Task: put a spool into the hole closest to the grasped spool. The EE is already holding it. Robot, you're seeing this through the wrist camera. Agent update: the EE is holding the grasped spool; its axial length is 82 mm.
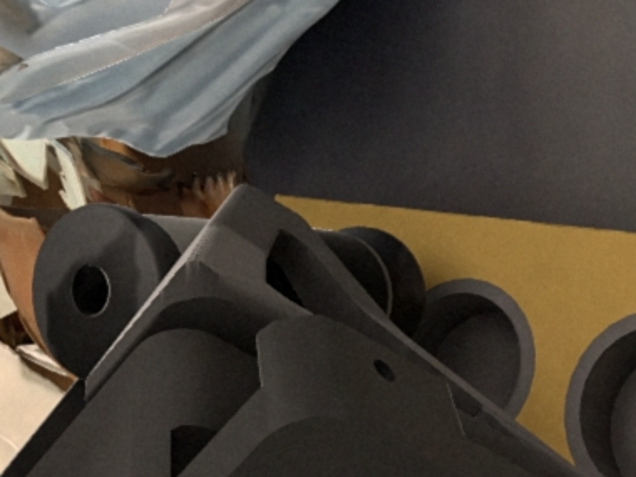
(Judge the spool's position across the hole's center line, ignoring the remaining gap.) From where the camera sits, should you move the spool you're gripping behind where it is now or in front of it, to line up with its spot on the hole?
In front
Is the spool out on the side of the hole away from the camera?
Yes
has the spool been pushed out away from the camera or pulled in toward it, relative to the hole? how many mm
pushed out away from the camera, 15 mm
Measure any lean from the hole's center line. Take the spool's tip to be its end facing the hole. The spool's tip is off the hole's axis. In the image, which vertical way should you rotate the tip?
Down
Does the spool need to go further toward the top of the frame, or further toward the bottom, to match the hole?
Further toward the bottom
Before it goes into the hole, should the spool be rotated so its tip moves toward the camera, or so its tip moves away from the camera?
It should be rotated so its tip moves toward the camera.
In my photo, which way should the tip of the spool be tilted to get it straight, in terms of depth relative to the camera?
Toward the camera
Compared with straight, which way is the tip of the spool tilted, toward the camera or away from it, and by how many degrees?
Away from the camera, 12°
